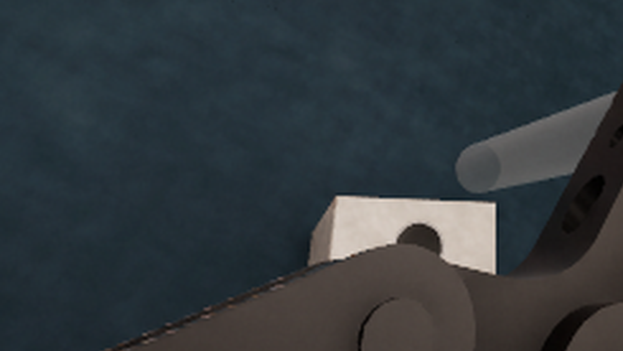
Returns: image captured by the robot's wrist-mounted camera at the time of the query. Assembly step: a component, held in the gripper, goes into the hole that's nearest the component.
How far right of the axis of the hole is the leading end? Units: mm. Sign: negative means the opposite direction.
-4
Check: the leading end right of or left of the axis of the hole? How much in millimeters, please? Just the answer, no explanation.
4 mm left
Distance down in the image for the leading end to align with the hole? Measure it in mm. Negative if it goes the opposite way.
2
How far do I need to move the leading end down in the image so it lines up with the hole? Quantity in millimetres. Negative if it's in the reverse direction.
2
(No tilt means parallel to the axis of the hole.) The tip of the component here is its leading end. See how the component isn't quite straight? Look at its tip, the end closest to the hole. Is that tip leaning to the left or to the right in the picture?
Left
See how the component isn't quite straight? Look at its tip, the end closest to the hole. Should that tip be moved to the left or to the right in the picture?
Right
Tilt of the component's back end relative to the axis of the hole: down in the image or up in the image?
Down
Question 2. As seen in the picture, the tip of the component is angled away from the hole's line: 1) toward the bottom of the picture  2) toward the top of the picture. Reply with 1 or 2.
2
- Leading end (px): (478, 168)
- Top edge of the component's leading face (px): (481, 144)
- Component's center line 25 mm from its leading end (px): (516, 157)
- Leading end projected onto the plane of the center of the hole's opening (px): (406, 238)
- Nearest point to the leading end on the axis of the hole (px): (494, 181)
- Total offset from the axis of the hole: 5 mm
